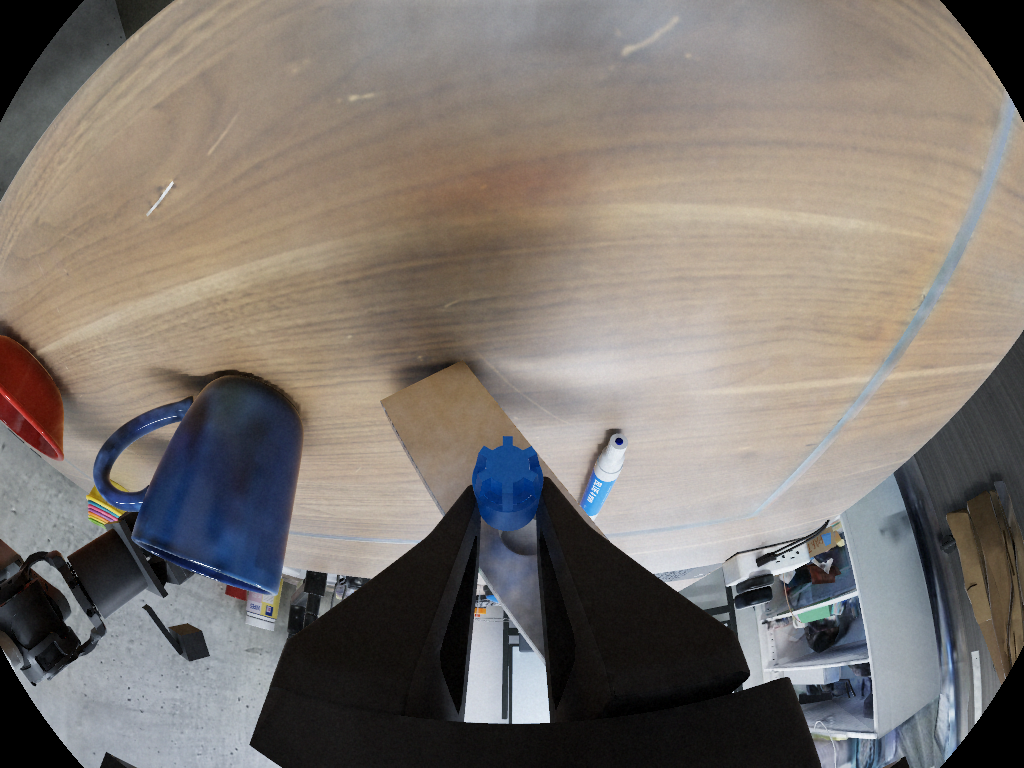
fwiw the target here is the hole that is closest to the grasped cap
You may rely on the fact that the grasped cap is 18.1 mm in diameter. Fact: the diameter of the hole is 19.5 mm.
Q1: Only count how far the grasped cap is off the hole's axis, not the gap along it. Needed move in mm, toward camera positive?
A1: 1.4 mm
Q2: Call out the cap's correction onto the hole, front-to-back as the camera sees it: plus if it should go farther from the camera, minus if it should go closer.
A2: -1.4 mm
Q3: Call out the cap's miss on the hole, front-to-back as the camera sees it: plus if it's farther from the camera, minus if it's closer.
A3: +1.4 mm
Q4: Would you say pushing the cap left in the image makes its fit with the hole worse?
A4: Yes
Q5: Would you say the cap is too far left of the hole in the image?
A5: Yes
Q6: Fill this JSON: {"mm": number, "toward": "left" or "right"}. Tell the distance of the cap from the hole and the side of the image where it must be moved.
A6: {"mm": 6.3, "toward": "right"}
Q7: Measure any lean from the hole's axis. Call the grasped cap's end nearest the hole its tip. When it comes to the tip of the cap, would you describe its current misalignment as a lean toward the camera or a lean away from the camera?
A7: Away
